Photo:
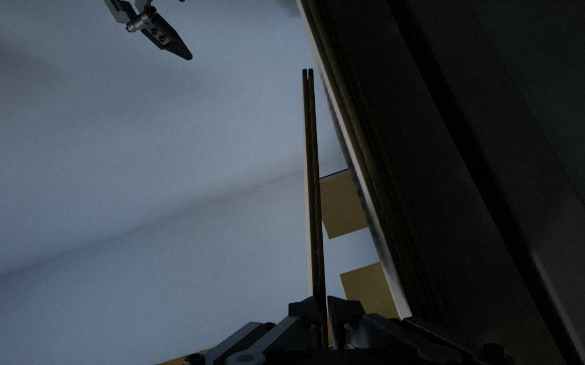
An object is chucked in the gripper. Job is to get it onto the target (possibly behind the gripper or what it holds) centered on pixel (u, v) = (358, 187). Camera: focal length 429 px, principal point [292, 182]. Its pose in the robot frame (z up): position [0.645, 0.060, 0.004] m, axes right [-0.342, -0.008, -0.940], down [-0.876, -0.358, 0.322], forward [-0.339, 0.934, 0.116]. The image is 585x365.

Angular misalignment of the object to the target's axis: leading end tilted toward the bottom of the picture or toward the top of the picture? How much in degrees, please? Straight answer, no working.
down, 15.9 deg
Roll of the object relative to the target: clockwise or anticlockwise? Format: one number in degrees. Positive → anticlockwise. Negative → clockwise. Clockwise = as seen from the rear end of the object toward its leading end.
+1.8
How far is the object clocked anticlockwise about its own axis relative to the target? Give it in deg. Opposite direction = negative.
+1.8
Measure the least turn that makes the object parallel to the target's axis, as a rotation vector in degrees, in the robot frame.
[0, -18, 0]
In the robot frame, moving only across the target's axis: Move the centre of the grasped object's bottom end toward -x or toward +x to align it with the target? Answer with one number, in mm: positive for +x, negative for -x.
+32
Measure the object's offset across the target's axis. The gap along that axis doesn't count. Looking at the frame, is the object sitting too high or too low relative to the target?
Too low
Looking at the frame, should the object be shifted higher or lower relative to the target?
Higher
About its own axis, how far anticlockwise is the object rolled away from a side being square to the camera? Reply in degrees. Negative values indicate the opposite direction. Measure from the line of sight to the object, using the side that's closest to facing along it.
+8.4
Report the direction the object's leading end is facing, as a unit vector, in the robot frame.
[-0.30, -0.01, -0.95]
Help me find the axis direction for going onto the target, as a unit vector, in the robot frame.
[0.00, 0.00, -1.00]
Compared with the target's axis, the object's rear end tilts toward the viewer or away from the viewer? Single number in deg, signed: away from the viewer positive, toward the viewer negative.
-7.6
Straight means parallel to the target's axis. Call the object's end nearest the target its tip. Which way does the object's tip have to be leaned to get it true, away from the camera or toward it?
Toward
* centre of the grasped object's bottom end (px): [317, 244]
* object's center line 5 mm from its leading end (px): [310, 244]
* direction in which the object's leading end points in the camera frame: [1.00, -0.04, -0.01]
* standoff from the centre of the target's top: 43 mm
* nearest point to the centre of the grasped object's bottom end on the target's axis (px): [302, 206]
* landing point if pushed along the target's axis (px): [371, 227]
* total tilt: 17.5 deg
